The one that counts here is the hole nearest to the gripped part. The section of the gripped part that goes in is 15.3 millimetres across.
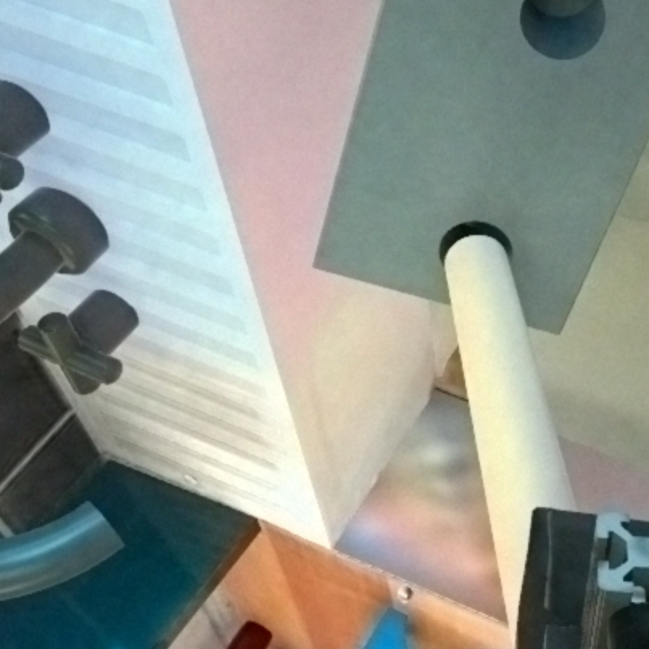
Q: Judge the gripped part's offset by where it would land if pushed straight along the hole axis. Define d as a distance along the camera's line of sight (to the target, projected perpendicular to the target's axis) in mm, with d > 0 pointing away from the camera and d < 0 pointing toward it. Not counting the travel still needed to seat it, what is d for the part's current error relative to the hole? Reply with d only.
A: -2
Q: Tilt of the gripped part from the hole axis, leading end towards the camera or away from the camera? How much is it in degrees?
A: 3° away
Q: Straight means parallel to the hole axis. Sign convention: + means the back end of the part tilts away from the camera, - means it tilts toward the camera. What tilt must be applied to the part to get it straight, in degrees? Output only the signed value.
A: +3
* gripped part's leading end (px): [476, 261]
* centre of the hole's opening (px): [476, 252]
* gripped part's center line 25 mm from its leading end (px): [490, 320]
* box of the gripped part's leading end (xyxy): [444, 234, 507, 287]
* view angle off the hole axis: 33°
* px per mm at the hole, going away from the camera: 3.4
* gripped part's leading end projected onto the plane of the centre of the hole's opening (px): [477, 244]
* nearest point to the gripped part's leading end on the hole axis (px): [474, 269]
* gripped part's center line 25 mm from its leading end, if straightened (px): [469, 324]
